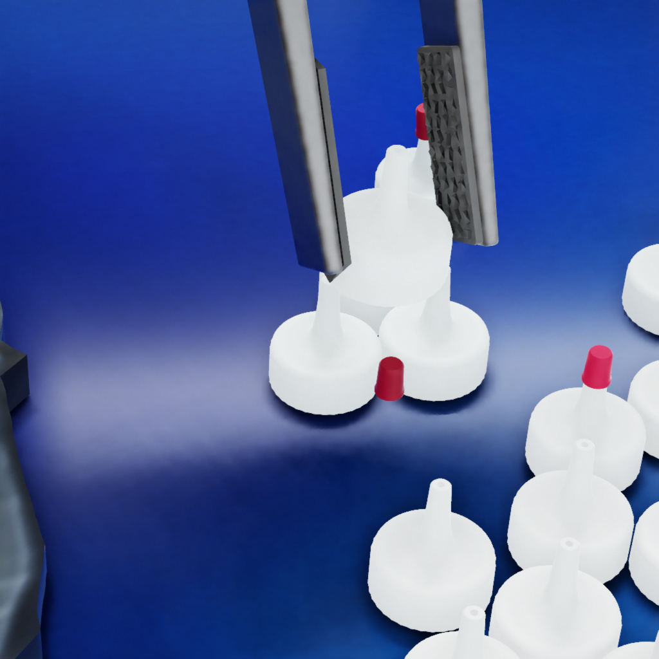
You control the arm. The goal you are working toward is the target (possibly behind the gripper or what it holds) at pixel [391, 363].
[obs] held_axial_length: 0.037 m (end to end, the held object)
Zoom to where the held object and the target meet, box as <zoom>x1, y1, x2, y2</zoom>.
<zoom>190, 130, 520, 460</zoom>
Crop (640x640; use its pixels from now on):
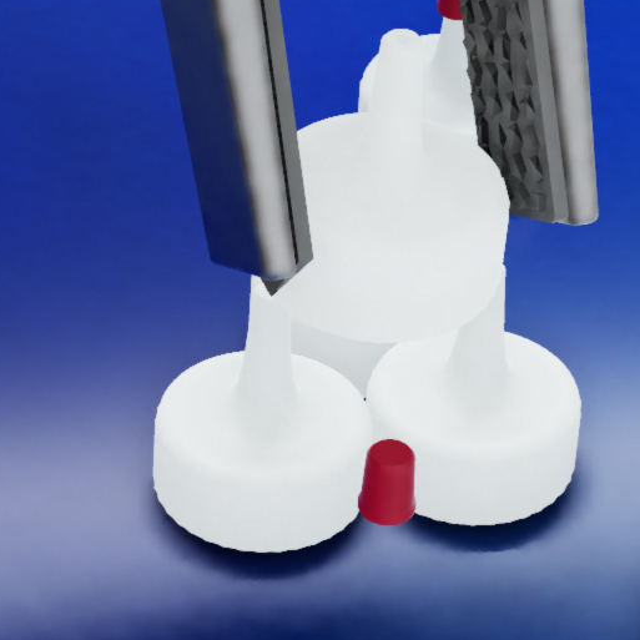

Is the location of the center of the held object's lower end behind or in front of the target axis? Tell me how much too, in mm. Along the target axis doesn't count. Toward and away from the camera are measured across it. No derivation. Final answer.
In front, 0.4 mm

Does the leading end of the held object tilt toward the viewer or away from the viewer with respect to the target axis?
Away

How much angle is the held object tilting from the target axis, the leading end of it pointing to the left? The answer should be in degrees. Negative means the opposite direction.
1

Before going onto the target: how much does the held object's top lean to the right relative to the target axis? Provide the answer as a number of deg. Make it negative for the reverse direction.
1

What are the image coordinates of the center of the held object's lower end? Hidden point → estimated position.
[377, 262]

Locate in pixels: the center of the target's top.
[391, 452]

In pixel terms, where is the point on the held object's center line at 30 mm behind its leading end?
[397, 84]

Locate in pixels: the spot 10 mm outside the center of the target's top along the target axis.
[396, 397]

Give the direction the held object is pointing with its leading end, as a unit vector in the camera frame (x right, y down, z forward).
[-0.07, 0.74, 0.67]

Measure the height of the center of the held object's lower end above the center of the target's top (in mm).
33.5 mm

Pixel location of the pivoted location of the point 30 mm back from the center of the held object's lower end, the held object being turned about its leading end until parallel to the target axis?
[392, 78]

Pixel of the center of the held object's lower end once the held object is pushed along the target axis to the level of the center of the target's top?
[362, 452]

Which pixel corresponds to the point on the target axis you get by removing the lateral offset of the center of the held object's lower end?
[407, 262]

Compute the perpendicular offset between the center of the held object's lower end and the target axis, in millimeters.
4.0 mm
